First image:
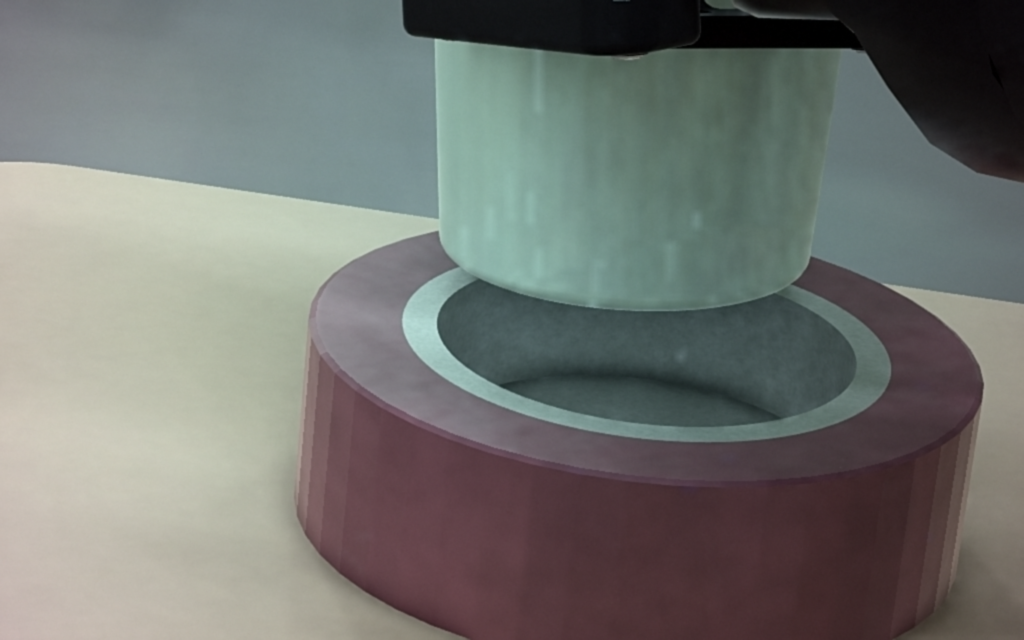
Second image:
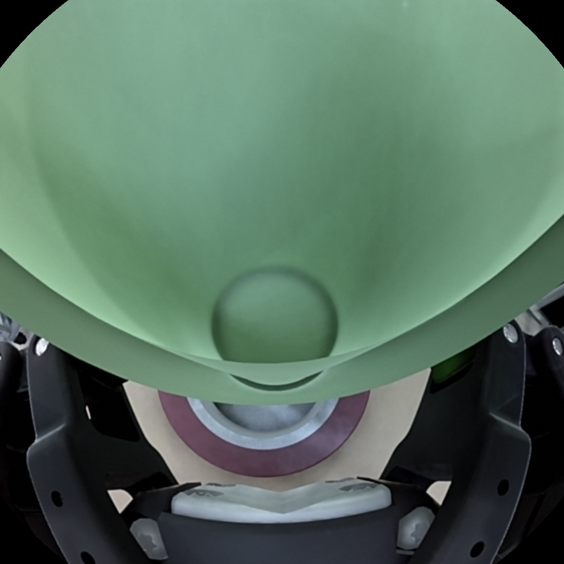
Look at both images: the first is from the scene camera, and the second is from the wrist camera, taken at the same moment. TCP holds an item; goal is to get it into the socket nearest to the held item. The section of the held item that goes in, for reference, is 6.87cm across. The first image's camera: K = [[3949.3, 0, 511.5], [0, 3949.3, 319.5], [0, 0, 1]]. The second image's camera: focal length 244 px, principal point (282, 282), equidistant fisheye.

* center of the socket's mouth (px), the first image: (646, 340)
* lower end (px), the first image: (623, 255)
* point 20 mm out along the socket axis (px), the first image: (659, 232)
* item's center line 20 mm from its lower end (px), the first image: (630, 147)
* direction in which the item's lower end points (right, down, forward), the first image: [-0.05, 0.94, 0.32]
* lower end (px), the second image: (274, 325)
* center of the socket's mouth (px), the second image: (261, 368)
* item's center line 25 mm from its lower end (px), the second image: (274, 305)
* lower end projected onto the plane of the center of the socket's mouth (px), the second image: (274, 328)
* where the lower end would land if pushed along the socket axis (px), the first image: (619, 291)
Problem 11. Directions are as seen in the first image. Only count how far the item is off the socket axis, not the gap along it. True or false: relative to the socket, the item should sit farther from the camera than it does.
False
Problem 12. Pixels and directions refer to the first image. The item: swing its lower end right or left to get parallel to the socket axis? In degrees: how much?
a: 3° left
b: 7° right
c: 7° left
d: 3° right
a
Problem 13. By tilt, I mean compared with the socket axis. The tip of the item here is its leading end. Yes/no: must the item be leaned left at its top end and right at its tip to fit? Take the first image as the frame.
no
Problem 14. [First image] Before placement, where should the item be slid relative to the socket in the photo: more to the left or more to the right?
It should be slid more to the right.
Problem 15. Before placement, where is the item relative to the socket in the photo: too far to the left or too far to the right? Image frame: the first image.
It's too far to the left.
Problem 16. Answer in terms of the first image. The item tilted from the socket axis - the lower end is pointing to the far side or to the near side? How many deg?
3° to the near side
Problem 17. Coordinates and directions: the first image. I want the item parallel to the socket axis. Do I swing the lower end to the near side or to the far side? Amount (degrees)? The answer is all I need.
3° to the far side
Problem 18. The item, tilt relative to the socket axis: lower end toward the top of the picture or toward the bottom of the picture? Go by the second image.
down
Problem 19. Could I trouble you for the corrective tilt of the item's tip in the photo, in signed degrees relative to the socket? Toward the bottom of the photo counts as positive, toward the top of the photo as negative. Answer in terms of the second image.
-4°
